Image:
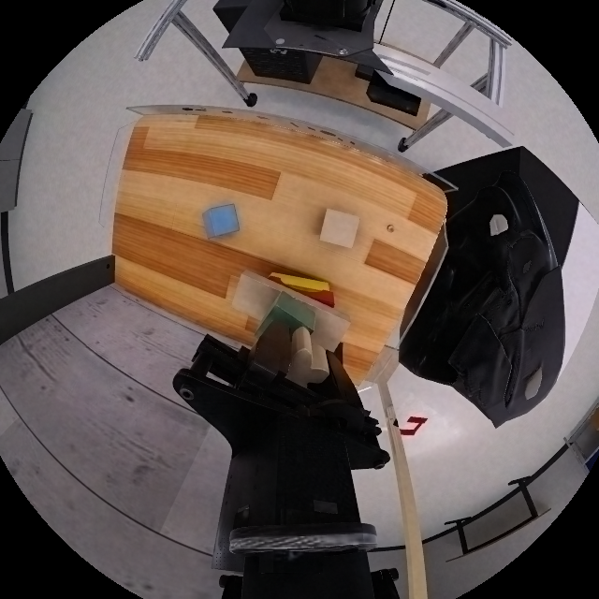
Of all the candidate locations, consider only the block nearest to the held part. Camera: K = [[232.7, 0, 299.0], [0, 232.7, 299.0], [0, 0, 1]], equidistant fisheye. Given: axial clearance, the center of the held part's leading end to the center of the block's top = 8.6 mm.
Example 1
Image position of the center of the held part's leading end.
(299, 349)
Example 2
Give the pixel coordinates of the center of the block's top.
(282, 334)
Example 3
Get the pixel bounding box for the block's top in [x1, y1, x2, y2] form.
[252, 305, 314, 360]
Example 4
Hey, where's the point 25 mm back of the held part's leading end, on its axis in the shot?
(300, 375)
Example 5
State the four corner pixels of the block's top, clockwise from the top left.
(275, 305), (314, 331), (289, 360), (252, 337)
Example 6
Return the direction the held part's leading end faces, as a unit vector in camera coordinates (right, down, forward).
[-0.02, -0.34, 0.94]
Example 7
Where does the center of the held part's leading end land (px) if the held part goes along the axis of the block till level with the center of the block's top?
(300, 342)
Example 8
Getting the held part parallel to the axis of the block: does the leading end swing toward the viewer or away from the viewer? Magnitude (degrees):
toward, 2 degrees
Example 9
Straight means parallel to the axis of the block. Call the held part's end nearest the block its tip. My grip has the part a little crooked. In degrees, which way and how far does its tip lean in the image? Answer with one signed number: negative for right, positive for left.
7°
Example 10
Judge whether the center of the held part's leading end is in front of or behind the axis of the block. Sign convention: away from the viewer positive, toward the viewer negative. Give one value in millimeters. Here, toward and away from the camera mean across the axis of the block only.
2
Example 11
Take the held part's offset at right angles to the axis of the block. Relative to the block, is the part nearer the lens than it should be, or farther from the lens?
Farther
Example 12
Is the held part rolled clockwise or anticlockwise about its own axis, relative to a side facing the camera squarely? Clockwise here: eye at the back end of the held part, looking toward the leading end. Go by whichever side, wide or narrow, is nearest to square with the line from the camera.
anticlockwise
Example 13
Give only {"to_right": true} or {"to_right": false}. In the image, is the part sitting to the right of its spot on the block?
{"to_right": true}
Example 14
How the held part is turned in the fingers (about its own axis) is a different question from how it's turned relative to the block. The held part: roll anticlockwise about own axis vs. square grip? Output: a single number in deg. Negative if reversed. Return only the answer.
-19
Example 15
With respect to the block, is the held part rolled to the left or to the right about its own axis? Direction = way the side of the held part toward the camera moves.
right
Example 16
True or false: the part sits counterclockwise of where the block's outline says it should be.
False.
